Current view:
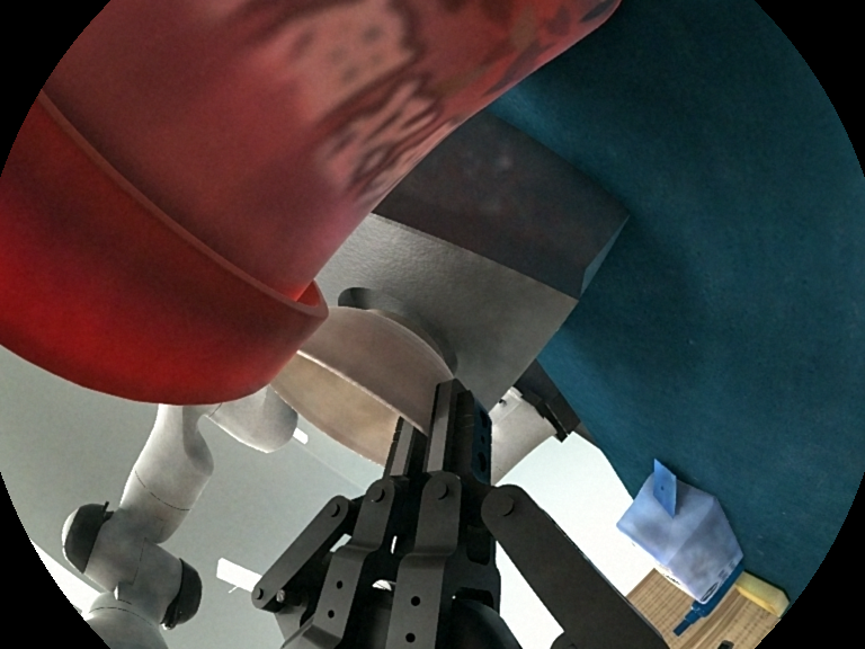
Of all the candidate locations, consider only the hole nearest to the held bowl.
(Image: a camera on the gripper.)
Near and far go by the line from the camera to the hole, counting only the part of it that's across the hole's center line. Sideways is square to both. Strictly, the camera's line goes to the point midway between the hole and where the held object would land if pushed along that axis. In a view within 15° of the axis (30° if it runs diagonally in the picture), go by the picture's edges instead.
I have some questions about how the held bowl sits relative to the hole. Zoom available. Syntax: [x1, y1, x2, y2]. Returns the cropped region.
[330, 220, 570, 460]
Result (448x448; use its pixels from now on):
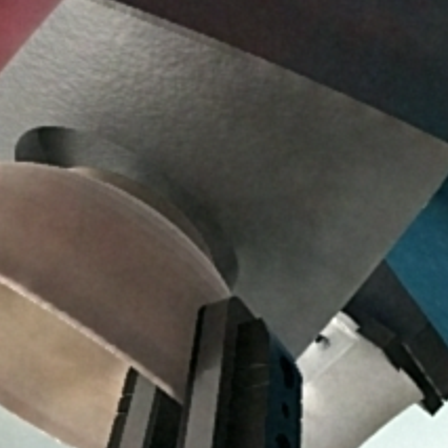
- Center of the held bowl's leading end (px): (129, 238)
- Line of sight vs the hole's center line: 66 degrees
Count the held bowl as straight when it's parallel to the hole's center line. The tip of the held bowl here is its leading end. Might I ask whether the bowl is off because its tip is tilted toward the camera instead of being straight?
No
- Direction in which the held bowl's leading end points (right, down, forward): [0.42, -0.69, 0.59]
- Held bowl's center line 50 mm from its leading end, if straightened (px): (37, 382)
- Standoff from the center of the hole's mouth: 5 mm
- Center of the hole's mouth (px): (122, 223)
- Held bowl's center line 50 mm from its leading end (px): (39, 379)
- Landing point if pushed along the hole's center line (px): (137, 225)
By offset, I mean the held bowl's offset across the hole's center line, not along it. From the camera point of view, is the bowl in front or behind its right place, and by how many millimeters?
In front, 5 mm
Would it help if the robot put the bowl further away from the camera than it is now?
Yes
